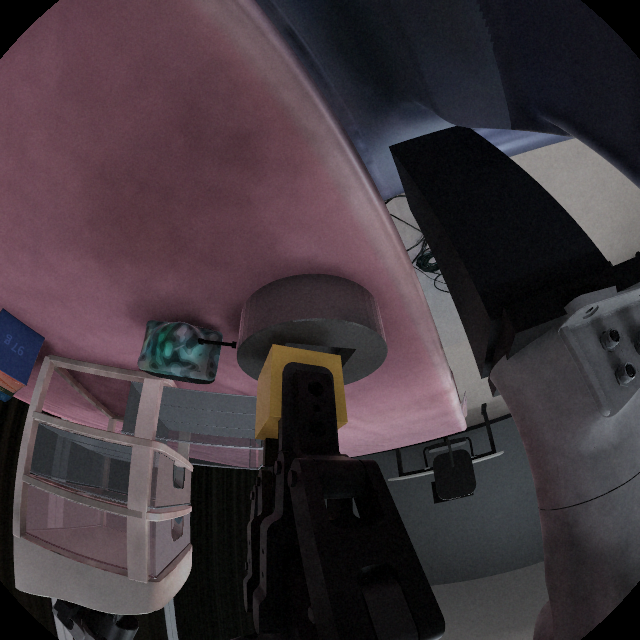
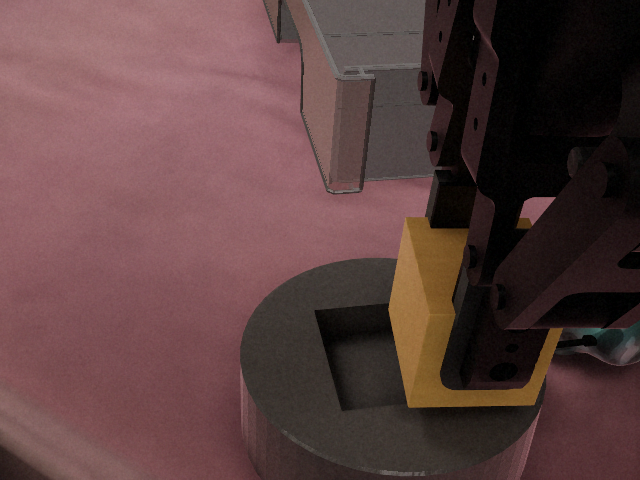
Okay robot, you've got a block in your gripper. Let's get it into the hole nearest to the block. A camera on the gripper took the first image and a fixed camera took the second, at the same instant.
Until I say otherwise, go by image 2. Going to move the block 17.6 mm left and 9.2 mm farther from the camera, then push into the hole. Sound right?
Not yet. Swing the block's rear end 3 degrees left and 3 degrees farther from the camera, pivoting on its leading end. Turn it 6 degrees counterclockwise, as seen from its rear end. Then make that move, and push it straight in.

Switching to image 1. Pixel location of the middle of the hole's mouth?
(312, 363)

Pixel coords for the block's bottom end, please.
(296, 368)

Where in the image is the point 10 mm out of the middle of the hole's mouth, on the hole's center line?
(313, 379)

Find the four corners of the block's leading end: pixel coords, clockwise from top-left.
(272, 343), (340, 355), (315, 386), (257, 378)

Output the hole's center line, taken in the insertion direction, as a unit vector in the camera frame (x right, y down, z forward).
[-0.06, -0.81, 0.58]

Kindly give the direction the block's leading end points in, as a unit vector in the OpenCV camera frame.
[-0.05, -0.77, 0.64]

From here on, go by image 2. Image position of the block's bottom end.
(457, 355)

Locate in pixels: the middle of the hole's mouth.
(392, 350)

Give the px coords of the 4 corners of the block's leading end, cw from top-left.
(387, 309), (501, 308), (534, 405), (408, 408)

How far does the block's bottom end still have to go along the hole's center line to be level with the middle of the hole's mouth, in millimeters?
11.2 mm

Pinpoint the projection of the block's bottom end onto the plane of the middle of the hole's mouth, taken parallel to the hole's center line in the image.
(452, 384)

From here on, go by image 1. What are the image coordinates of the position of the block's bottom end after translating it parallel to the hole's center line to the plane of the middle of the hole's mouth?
(296, 348)
